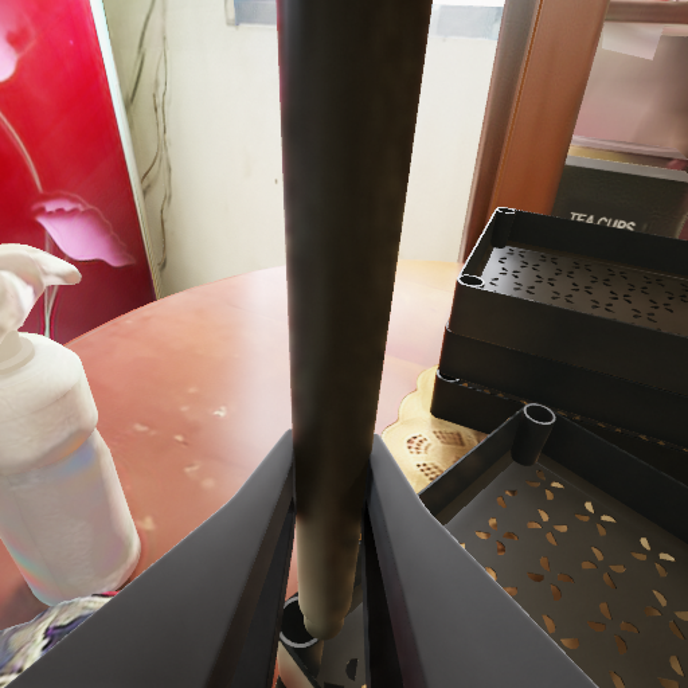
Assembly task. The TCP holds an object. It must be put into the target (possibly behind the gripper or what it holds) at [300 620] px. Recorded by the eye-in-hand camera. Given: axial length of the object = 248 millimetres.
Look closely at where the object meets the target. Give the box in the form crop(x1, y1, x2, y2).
crop(240, 508, 420, 688)
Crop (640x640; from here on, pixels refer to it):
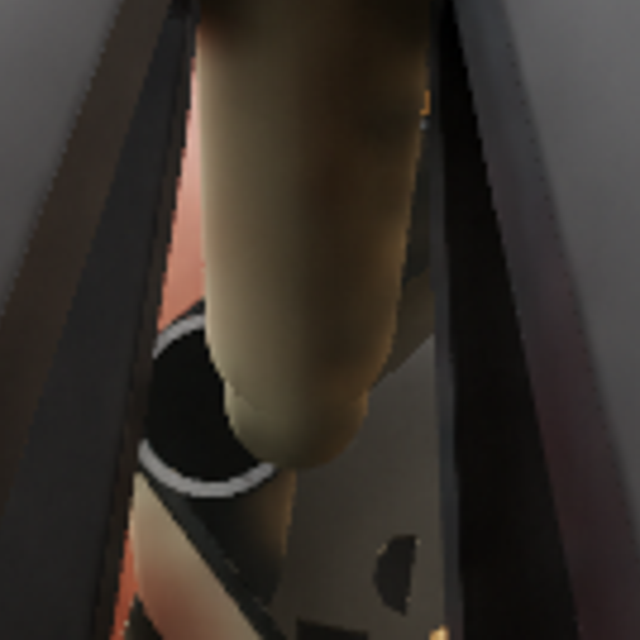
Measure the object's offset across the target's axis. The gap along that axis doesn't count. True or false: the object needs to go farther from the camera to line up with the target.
True
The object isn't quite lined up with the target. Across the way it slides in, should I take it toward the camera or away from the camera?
away
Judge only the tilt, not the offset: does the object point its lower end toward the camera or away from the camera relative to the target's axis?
away
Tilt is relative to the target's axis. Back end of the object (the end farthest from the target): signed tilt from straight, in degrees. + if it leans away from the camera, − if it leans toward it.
-6°
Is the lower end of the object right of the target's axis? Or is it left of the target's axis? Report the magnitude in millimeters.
right, 7.9 mm
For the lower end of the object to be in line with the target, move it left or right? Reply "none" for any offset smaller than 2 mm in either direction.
left
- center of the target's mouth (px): [214, 401]
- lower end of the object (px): [296, 392]
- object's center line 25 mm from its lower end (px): [302, 277]
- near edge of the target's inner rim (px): [208, 479]
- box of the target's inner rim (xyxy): [142, 329, 285, 478]
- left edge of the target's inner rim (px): [141, 399]
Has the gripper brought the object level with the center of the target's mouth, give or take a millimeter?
no
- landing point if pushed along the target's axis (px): [294, 423]
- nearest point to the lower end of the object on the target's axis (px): [215, 371]
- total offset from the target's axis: 8.1 mm
